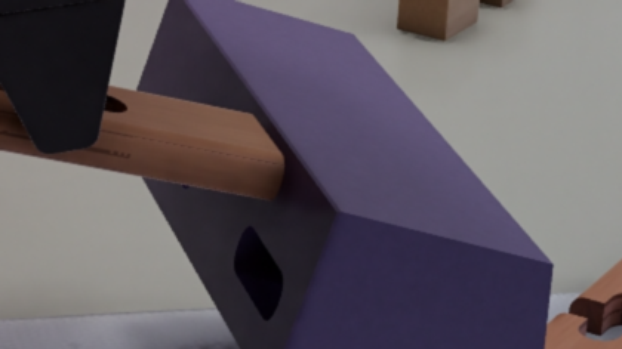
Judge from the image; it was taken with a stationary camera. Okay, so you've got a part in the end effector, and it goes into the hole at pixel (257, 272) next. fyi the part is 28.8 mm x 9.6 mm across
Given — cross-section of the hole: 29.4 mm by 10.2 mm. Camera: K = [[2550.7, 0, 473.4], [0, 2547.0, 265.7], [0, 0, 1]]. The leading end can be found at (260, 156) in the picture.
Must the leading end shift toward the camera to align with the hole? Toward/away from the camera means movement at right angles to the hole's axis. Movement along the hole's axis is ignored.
yes
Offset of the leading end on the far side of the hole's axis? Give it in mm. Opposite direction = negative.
9.5
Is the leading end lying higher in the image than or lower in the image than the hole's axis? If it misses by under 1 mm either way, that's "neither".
higher
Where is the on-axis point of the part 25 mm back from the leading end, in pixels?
(140, 133)
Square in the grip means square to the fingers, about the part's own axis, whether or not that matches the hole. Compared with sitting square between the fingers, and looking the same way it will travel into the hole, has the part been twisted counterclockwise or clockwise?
counterclockwise
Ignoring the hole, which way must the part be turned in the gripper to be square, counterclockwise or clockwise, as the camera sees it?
It must be turned clockwise in the gripper.
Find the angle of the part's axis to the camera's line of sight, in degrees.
69°
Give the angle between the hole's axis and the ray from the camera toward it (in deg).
69°
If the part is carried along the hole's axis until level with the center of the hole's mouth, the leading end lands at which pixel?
(267, 158)
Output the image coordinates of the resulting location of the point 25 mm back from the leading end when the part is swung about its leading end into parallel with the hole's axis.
(142, 126)
